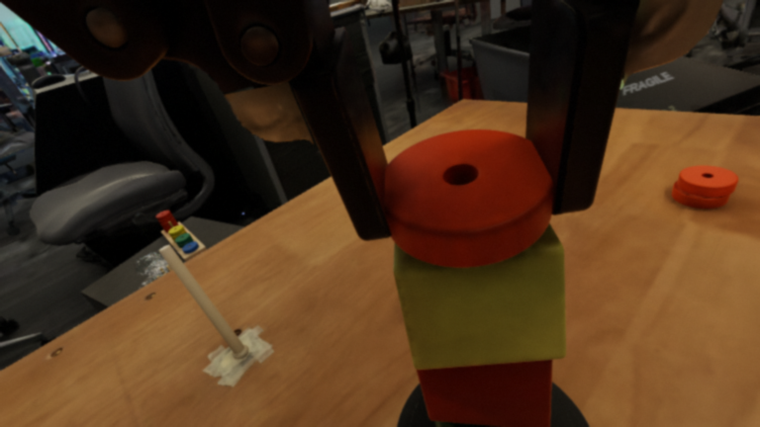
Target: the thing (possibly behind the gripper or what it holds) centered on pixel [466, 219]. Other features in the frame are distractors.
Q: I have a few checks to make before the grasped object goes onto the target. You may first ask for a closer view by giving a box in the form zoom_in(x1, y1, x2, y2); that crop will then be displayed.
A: zoom_in(360, 117, 670, 427)
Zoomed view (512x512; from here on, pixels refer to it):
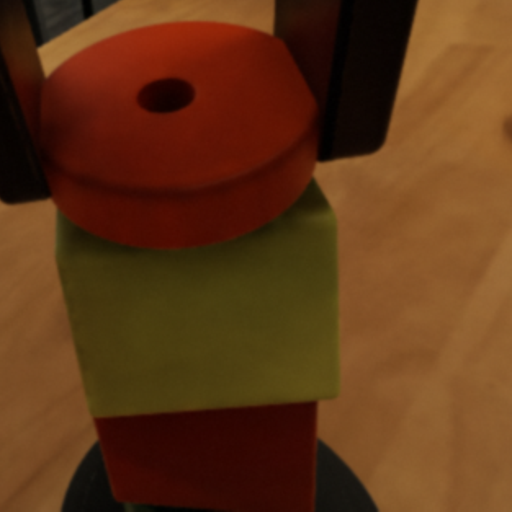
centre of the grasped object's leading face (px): (171, 151)
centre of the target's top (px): (175, 170)
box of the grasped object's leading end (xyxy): [43, 75, 317, 254]
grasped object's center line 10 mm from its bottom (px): (165, 92)
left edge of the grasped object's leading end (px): (43, 165)
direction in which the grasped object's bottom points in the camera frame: [0.23, 0.74, 0.63]
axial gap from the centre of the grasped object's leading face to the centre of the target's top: 3 mm
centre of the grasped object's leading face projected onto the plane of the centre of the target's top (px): (174, 169)
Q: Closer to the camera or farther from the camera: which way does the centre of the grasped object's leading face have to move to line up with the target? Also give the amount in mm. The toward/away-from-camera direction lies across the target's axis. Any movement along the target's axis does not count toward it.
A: 0 mm
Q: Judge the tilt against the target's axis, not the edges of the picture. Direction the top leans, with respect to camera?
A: Toward the camera.
